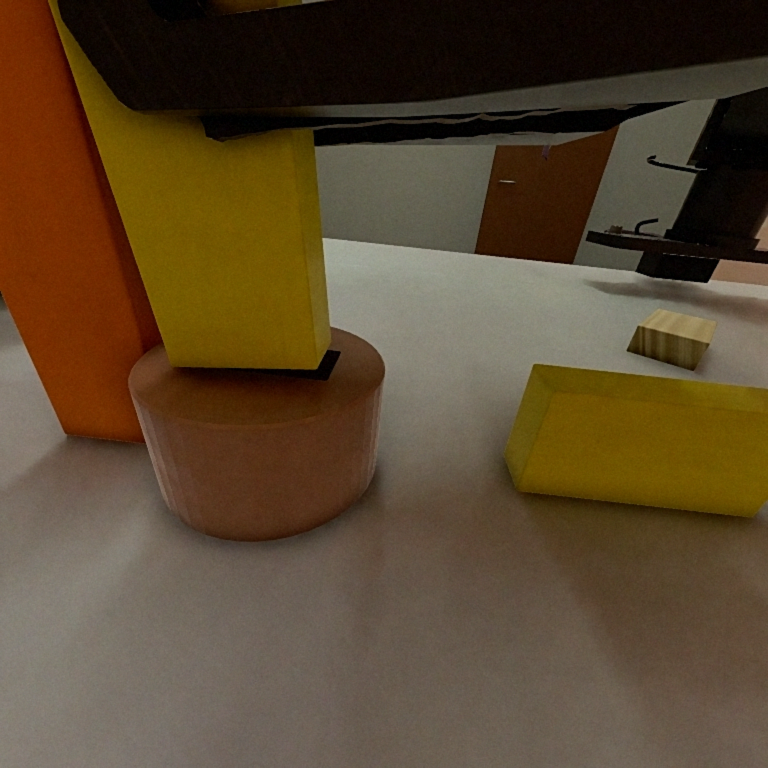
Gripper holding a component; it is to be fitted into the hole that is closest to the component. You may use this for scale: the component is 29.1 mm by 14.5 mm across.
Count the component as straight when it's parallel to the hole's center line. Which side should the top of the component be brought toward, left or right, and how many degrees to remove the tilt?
Right, 5°

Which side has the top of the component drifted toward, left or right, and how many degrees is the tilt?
Left, 5°

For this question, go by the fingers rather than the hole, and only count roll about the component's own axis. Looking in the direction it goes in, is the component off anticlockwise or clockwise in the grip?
clockwise

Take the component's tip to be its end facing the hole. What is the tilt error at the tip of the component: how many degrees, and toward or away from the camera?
2° toward the camera

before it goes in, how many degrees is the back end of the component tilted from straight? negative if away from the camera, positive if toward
-2°

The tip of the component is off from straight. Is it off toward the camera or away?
toward

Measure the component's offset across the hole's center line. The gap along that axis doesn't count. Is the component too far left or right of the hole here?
left

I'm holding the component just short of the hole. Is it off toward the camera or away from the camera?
It's off toward the camera.

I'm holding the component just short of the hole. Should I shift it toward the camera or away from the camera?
I should shift it away from the camera.

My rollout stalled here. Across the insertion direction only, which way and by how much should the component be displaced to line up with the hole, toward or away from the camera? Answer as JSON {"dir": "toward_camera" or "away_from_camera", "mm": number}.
{"dir": "away_from_camera", "mm": 3.9}
